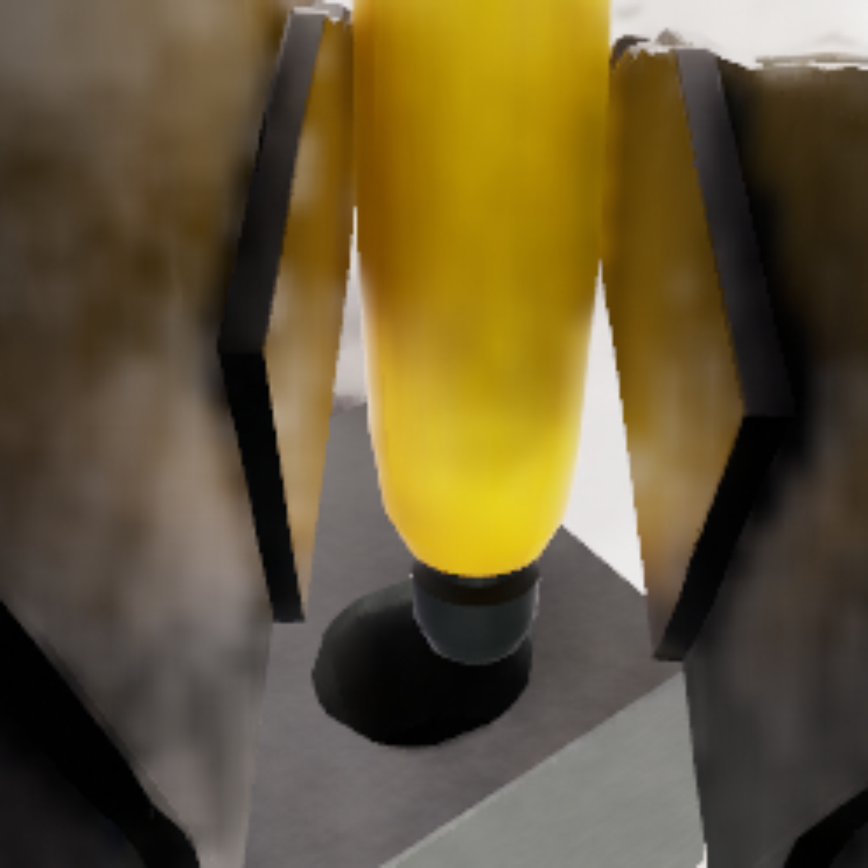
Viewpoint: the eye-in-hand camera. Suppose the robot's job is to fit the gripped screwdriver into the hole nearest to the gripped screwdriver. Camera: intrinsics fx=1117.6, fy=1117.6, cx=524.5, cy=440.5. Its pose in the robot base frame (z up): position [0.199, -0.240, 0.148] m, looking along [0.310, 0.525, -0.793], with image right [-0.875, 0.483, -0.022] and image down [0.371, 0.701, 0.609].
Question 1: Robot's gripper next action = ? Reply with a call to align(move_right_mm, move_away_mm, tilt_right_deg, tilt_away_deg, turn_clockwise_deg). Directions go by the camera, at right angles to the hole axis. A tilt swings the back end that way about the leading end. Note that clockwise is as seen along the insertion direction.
align(-5.4, 4.4, -7, -7, 0)

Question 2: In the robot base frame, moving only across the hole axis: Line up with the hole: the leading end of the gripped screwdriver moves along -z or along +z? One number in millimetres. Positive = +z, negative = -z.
-3.3

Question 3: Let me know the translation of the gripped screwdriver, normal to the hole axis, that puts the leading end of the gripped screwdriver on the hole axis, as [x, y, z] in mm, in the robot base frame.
[5.5, -2.6, -3.3]

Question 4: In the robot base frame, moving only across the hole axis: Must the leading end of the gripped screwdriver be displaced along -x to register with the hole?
No

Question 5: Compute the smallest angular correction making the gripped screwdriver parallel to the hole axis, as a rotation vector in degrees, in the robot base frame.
[-7, 4, 5]
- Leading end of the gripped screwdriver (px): (474, 639)
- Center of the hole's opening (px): (423, 654)
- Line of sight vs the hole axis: 42°
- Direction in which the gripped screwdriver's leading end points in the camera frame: [-0.03, 0.87, 0.49]
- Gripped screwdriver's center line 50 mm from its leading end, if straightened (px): (415, 171)
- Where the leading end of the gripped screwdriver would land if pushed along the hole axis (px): (479, 677)
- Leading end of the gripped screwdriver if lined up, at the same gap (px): (417, 617)
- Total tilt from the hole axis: 10°
